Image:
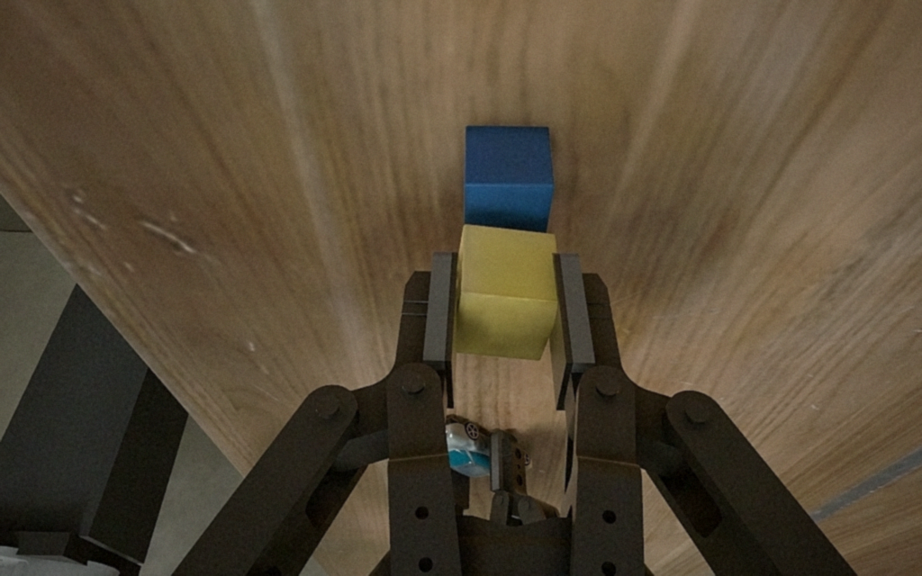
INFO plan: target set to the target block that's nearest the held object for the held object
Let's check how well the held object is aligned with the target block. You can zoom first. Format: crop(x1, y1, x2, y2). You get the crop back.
crop(370, 120, 640, 390)
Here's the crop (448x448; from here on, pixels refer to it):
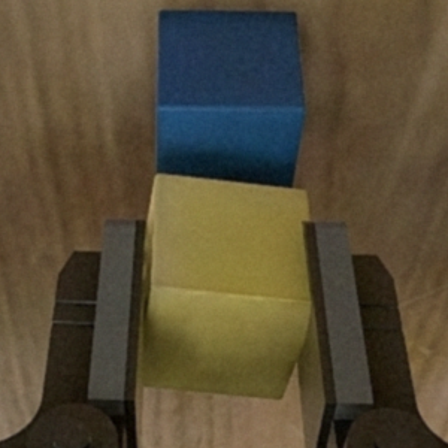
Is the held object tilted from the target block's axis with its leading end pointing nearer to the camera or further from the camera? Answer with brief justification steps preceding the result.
If it were straight, the held object would be seen about 52° from end-on
It's seen about 46° from end-on
Its tail end leans 52 - 46 = 6° nearer to the camera, so its leading end points further from the camera
Final answer: Further
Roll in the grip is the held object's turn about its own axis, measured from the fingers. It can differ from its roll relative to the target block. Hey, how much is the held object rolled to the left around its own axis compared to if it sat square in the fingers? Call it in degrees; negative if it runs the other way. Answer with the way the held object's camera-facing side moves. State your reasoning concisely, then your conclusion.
Across its leading end, its midline runs from x=146, y=224 to x=290, y=240
Square in the fingers, that would run from x=145, y=231 to x=292, y=233
So it's rolled about 8° to the right
Final answer: -8
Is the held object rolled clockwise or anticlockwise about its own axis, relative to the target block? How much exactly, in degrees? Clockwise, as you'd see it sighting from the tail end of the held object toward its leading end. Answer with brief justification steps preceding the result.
Across its leading end, its midline runs from x=146, y=224 to x=290, y=240
Matched to the target block, that would run from x=145, y=231 to x=292, y=234
So it's rolled about 7° clockwise
Final answer: Clockwise, 7°
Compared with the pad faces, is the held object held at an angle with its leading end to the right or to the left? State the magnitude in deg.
0°
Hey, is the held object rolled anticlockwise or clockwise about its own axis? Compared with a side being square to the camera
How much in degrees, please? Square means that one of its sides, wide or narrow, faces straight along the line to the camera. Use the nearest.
Clockwise, 11°
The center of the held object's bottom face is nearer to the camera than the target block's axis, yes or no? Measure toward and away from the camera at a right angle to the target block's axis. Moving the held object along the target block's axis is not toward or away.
No
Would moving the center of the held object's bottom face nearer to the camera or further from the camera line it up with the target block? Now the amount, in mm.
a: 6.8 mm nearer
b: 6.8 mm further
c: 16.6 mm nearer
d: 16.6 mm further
a
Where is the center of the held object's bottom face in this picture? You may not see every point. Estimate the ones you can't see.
x=218, y=232
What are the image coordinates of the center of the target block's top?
x=226, y=159
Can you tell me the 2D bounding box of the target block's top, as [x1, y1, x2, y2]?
[154, 106, 307, 206]
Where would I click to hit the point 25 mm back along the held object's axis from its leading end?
x=220, y=345
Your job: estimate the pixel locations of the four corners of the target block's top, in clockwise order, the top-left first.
x=155, y=106, x=307, y=109, x=290, y=206, x=154, y=203
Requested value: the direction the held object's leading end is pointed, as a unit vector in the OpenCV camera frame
[0.03, -0.75, 0.66]
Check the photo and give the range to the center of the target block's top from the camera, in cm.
18.1 cm
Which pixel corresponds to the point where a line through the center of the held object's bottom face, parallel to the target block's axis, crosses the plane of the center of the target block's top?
x=217, y=184
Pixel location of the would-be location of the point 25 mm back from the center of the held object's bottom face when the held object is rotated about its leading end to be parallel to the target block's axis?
x=221, y=354
